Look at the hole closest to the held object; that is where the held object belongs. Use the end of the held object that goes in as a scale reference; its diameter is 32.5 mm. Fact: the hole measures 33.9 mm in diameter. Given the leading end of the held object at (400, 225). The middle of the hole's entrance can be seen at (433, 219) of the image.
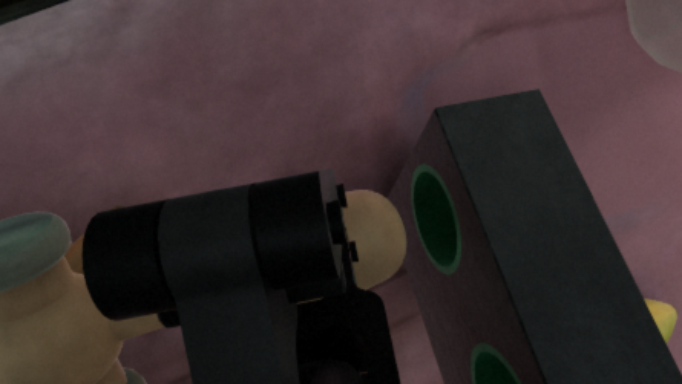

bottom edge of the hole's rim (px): (446, 267)
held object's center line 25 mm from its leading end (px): (330, 247)
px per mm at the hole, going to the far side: 1.1
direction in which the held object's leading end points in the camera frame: [0.94, -0.28, 0.21]
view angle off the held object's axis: 76 deg
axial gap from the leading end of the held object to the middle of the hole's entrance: 12 mm
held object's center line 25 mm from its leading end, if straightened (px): (329, 242)
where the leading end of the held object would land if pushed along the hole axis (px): (433, 217)
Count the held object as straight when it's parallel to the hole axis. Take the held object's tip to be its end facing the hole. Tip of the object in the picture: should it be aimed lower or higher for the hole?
lower
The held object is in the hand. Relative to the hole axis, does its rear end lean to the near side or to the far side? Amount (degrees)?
far side, 3 deg
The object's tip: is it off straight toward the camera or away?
Toward, by 3°.
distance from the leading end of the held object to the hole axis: 1 mm
